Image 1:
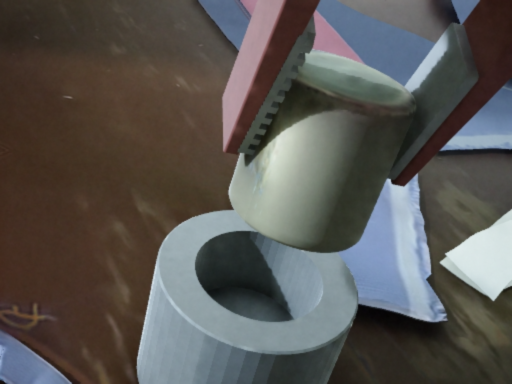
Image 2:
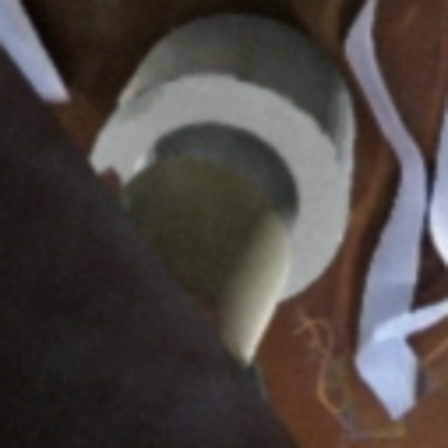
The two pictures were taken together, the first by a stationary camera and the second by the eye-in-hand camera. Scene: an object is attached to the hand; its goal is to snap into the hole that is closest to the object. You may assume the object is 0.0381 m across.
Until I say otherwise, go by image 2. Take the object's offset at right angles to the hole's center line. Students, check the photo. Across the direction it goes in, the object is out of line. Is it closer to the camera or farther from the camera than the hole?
Closer
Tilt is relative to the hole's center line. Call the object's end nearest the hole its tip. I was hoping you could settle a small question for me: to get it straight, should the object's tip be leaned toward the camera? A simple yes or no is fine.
No
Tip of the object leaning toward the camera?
Yes
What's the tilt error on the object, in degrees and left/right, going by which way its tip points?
8° right
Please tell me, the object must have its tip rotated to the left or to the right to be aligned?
To the left.
